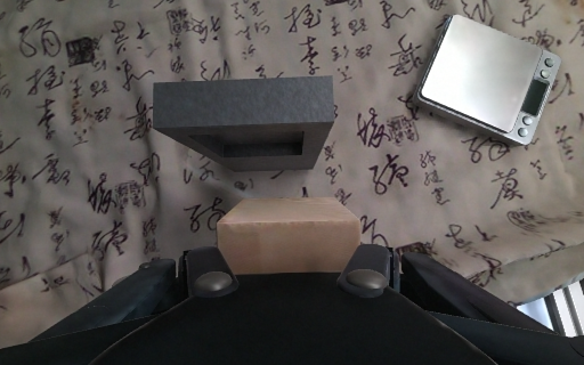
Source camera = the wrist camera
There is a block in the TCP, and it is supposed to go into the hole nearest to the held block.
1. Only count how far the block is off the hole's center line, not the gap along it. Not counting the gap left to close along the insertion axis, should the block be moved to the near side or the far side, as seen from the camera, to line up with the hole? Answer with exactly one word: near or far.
far
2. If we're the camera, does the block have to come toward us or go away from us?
away from us
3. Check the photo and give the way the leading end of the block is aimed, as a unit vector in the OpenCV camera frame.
[-0.02, -0.99, -0.10]
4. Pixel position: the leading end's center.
(288, 206)
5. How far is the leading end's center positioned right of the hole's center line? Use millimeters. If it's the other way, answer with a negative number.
18.4
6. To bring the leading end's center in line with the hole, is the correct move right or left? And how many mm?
18.4 mm left
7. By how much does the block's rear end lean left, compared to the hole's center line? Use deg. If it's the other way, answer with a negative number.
-0.3
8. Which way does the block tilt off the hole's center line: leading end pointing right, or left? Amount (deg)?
0.3° left
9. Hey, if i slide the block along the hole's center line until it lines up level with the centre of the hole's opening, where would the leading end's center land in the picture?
(286, 135)
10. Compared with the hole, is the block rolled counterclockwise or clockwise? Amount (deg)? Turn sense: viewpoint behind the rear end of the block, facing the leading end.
1.5° clockwise
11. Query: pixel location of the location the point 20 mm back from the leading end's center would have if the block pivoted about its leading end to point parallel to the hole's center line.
(289, 245)
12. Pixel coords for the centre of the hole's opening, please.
(255, 147)
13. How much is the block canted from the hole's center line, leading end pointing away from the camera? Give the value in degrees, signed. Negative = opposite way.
-11.1
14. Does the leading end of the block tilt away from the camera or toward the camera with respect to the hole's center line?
toward
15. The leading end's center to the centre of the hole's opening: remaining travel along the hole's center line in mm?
38.7 mm
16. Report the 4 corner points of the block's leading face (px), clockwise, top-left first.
(214, 222), (242, 198), (334, 196), (361, 219)
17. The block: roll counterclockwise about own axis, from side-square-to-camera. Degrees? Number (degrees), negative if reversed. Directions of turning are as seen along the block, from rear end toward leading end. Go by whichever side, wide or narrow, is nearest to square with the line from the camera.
0.4
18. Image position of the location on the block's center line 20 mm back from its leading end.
(289, 243)
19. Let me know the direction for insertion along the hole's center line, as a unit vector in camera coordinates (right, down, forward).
[-0.03, -1.00, 0.09]
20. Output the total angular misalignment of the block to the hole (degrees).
11.1
